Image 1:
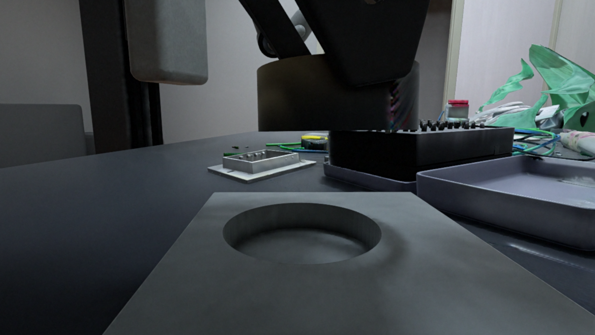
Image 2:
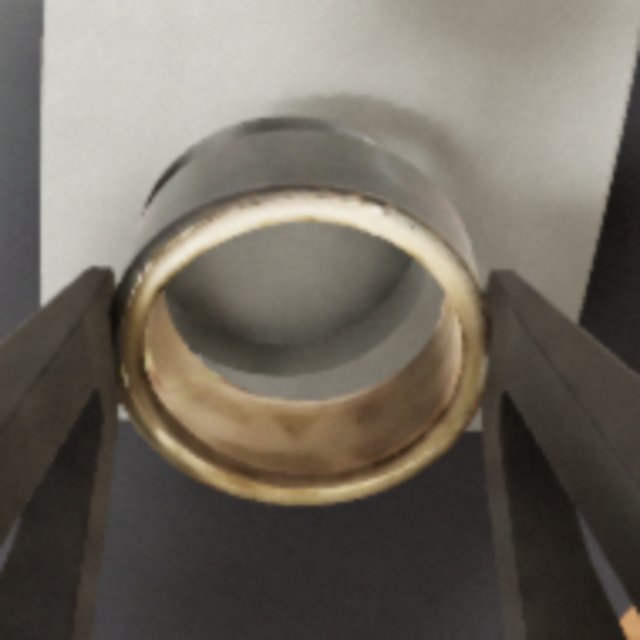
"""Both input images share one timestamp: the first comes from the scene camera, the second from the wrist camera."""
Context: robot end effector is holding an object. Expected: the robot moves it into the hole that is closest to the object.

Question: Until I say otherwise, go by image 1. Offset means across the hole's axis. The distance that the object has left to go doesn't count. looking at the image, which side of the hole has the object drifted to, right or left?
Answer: right
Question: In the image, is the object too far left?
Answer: No
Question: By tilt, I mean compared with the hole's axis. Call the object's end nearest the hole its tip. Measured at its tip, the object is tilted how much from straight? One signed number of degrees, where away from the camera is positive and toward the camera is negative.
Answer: -4°
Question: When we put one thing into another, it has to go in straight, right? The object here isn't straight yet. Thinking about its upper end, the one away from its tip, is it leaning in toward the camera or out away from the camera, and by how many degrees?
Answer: Out away from the camera, 4 degrees.
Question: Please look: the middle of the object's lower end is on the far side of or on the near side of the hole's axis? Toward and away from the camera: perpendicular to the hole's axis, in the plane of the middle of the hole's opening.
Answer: far side
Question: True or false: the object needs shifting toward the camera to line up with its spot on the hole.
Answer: True
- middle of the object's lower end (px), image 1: (336, 130)
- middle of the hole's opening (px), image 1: (302, 226)
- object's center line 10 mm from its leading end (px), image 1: (336, 95)
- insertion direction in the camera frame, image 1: [-0.01, 0.98, 0.19]
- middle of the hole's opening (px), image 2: (286, 254)
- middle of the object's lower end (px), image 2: (302, 290)
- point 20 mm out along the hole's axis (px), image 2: (295, 319)
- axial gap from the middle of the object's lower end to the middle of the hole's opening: 28.7 mm
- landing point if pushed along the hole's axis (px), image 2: (287, 199)
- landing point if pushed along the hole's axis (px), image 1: (333, 224)
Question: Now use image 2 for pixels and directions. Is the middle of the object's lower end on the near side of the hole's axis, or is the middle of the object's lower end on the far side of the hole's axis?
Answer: near side
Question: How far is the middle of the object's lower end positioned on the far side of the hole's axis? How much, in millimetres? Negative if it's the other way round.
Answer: -9.5
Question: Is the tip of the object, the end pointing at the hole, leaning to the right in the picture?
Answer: Yes
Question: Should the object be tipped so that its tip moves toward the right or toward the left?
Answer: Its tip should move toward the left.
